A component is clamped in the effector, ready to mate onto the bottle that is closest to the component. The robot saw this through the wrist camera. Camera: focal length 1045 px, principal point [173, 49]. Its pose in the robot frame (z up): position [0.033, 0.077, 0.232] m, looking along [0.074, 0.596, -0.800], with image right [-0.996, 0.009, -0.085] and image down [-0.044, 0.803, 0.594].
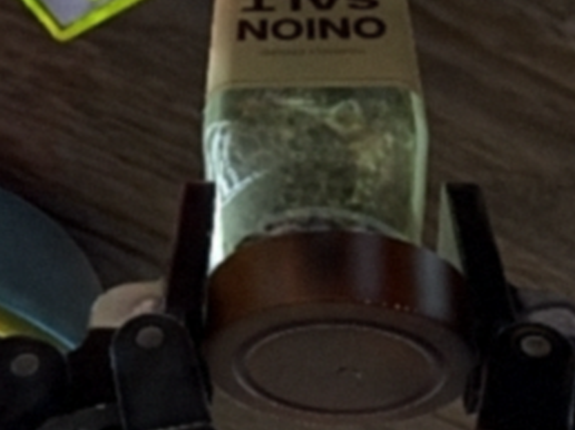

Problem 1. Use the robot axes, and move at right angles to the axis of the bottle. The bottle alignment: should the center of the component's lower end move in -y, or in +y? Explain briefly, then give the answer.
Move right ≈ -3.1 mm, along [-0.99, -0.10, 0.00]
Move away from the camera ≈ 7.8 mm, along [-0.10, 0.99, 0.00]
y: -3.1 × -0.1 + 7.8 × 0.99 = 8.0 mm
Answer: +y
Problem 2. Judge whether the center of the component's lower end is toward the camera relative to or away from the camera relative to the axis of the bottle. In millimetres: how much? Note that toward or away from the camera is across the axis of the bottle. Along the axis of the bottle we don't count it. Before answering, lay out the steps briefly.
Leading end at [336, 303], bottle at [317, 282]
Gap along the axis ≈ 11.3 mm
Pushed straight on, it lands at [333, 252]
Its miss has a component of 29.5 px toward the camera
Scale that way ≈ 3.78 px/mm
Offset = 29.5 / 3.78 = 7.8 mm
Answer: 7.8 mm toward
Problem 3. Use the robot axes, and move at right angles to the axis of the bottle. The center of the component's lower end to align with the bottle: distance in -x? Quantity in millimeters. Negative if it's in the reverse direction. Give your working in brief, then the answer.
Move right ≈ -3.1 mm, along [-0.99, -0.10, 0.00]
Move away from the camera ≈ 7.8 mm, along [-0.10, 0.99, 0.00]
x: -3.1 × -0.99 + 7.8 × -0.1 = 2.3 mm
Answer: -2.3
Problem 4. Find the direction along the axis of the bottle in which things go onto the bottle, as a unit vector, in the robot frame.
[0.00, 0.00, -1.00]
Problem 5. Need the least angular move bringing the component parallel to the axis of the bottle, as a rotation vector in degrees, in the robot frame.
[11, 0, 0]
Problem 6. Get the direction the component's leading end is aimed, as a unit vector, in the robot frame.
[0.00, -0.18, -0.98]
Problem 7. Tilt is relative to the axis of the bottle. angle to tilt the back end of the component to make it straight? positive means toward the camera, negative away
+10°
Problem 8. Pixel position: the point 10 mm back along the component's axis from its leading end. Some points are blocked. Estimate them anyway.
[337, 358]
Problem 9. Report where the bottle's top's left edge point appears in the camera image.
[211, 283]
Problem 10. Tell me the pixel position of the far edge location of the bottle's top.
[320, 349]
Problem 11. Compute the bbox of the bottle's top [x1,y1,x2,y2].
[213, 207, 425, 349]
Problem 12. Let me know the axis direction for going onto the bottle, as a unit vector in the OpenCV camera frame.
[0.09, -0.59, 0.80]
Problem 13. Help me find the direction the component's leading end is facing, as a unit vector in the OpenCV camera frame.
[0.08, -0.73, 0.68]
